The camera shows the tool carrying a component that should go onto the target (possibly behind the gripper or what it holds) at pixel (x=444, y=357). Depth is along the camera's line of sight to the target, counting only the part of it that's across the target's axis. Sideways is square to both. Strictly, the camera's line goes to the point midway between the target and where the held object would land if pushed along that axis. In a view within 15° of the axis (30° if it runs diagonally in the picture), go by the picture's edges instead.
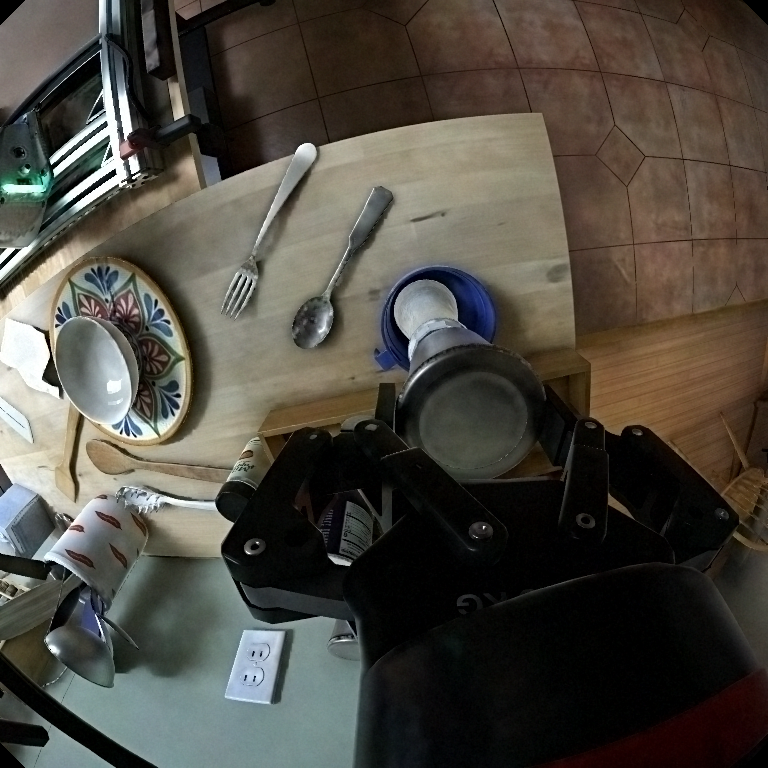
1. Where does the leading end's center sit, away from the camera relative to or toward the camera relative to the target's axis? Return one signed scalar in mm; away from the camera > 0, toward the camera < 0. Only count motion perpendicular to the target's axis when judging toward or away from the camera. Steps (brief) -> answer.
Leading end at [452, 368], target at [444, 357]
Gap along the axis ≈ 39.0 mm
Pushed straight on, it lands at [443, 346]
Its miss has a component of 10.1 px toward the camera
Scale that way ≈ 1.42 px/mm
Offset = 10.1 / 1.42 = 7.1 mm
Final answer: -7.1
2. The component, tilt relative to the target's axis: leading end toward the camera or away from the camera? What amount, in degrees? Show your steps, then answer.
If it were straight, the component would be seen about 24° from end-on
It's seen about 22° from end-on
Its rear end leans 24 - 22 = 2° toward the camera, so its leading end points away from the camera
Final answer: away, 2°
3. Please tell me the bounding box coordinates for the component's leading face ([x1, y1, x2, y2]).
[410, 327, 494, 407]
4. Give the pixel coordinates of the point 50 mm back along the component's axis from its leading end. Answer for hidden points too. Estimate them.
[468, 409]
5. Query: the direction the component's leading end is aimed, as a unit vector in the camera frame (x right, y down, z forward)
[0.03, -0.39, 0.92]
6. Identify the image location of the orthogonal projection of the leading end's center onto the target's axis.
[453, 381]
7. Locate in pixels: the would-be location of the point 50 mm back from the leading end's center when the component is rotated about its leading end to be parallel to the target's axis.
[470, 411]
